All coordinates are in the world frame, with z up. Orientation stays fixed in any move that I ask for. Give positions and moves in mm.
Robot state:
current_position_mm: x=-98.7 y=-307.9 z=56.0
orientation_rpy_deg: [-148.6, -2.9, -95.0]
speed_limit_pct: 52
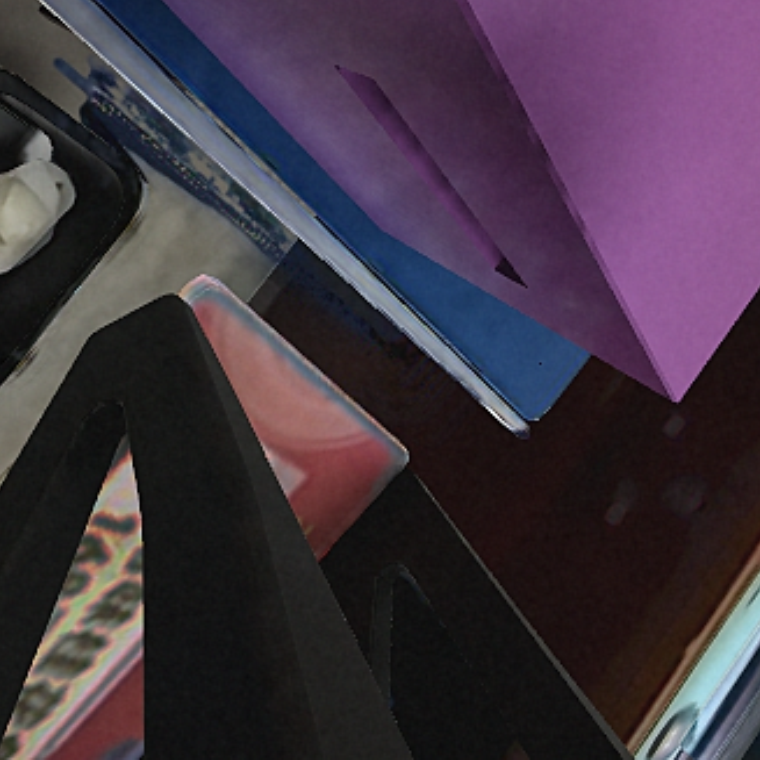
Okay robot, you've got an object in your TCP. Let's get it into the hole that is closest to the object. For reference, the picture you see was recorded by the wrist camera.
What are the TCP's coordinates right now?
x=-98.7 y=-307.9 z=56.0
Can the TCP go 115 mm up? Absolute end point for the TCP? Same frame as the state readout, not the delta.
x=-98.7 y=-307.9 z=171.0
